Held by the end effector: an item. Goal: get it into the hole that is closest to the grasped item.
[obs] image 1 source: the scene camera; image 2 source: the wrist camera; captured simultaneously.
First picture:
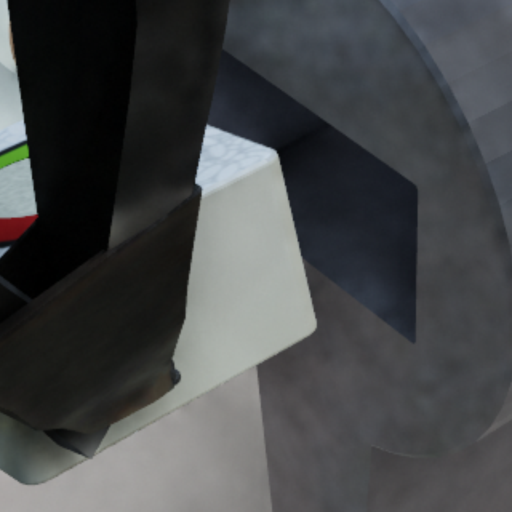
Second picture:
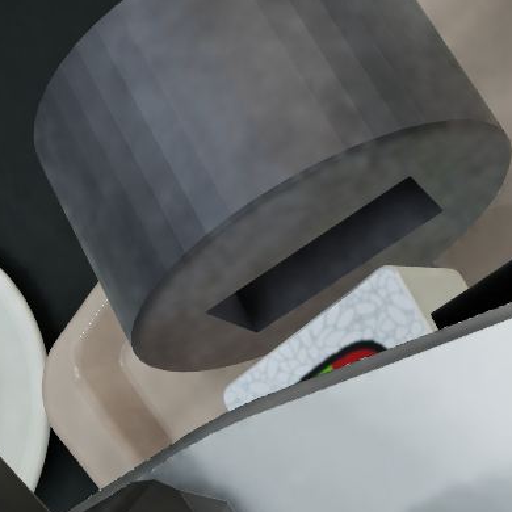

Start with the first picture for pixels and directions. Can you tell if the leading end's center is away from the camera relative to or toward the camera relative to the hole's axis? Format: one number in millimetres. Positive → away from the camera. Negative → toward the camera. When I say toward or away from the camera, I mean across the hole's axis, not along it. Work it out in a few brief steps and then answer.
The first picture: leading end at (208, 199), hole at (305, 185)
The second picture: leading end at (335, 327), hole at (327, 260)
Let g be the gap along the axis, d the offset away from the first picture's camera, and s the offset downward in the first picture
s ≈ -3.4 mm
In the first picture it looks 10.3 mm out along the axis: 0.87 g + 0.49 d = 10.3
In the second picture it looks -4.3 mm across the axis (right is positive): -0.59 d + 0.81 s = -4.3
Solving: g = 10.4 mm, d = 2.6 mm
Answer: +2.6

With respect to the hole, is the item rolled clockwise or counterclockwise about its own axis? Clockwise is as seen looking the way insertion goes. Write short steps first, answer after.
Across its leading end, its midline runs from (188, 114) to (228, 282)
Matched to the hole, that would run from (204, 123) to (213, 272)
So it's rolled about 16° counterclockwise
Answer: counterclockwise

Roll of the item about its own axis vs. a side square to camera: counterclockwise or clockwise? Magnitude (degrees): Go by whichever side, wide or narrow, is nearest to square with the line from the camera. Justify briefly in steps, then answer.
Across its leading end, its midline runs from (188, 114) to (228, 282)
Square to the camera, that would run from (166, 115) to (251, 284)
So it's rolled about 27° clockwise
Answer: clockwise, 27°

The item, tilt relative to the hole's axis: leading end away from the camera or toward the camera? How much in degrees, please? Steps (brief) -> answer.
If it were straight, the item would be seen about 63° from end-on
It's seen about 64° from end-on
Its back end leans 64 - 63 = 1° away from the camera, so its leading end points toward the camera
Answer: toward, 1°

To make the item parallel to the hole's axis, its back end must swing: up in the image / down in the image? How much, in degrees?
0°
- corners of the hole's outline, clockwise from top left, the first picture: (200, 33), (418, 186), (415, 345), (208, 185)
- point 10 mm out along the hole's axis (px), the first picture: (235, 221)
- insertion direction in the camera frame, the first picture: [0.75, -0.35, 0.56]
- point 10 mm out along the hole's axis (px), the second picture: (357, 311)
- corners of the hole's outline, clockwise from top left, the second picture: (204, 312), (409, 175), (443, 210), (257, 333)
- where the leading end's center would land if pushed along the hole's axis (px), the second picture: (304, 273)
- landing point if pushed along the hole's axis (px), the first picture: (281, 163)
